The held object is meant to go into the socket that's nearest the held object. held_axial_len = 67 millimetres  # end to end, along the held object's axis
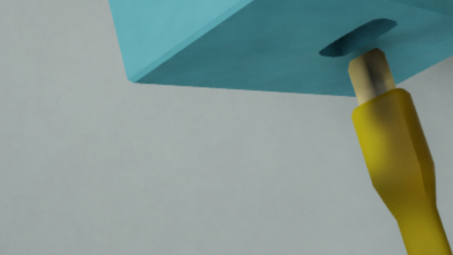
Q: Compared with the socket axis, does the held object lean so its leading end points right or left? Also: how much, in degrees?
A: 1° right
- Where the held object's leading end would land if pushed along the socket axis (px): (361, 48)

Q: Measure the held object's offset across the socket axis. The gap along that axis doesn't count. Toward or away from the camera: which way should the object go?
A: Toward the camera

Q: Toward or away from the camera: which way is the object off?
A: Away from the camera
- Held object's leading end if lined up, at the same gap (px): (360, 45)
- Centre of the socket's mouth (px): (357, 38)
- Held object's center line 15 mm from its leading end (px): (395, 152)
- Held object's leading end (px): (364, 55)

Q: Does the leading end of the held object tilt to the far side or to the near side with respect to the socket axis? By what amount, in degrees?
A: 0°
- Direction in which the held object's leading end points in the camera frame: [-0.29, -0.91, 0.28]
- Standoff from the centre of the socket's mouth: 1 mm
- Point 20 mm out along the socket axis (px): (404, 173)
